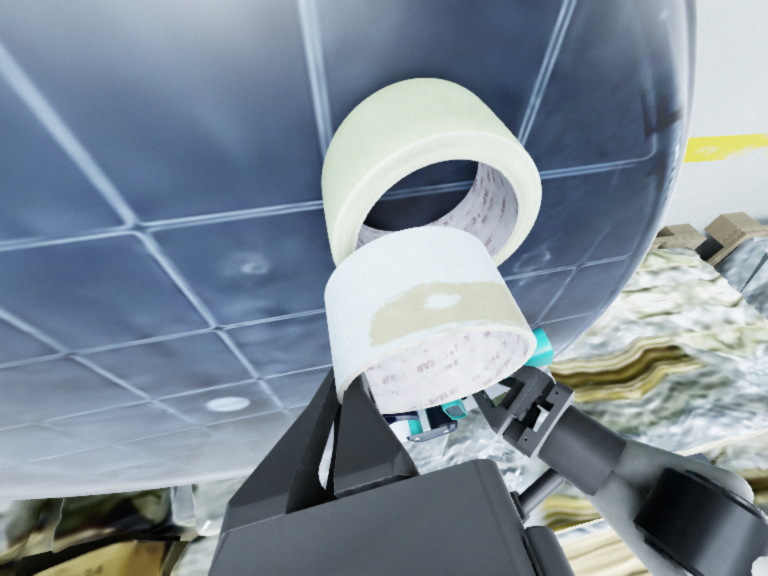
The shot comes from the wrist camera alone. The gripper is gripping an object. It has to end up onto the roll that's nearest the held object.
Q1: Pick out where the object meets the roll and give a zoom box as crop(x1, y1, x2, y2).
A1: crop(190, 80, 580, 470)
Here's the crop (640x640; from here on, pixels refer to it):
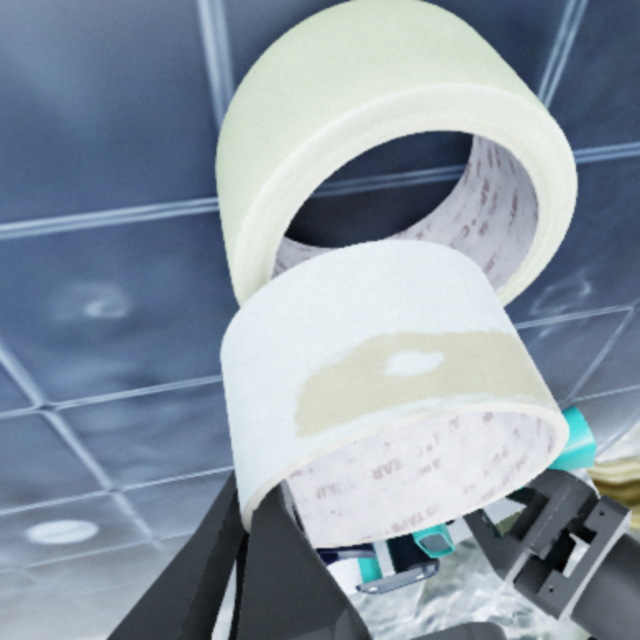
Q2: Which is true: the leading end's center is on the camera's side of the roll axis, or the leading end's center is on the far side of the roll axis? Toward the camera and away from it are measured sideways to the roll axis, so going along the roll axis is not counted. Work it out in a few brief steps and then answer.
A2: Leading end at (358, 342), roll at (406, 260)
Gap along the axis ≈ 5.1 mm
Pushed straight on, it lands at (354, 330)
Its miss has a component of 46.3 px away from the camera
Scale that way ≈ 2.09 px/mm
Offset = 46.3 / 2.09 = 22.2 mm
Answer: Far side
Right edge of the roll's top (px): (581, 192)
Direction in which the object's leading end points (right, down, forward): [-0.21, -0.79, 0.58]
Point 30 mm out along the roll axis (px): (444, 344)
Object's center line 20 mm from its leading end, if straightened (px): (375, 396)
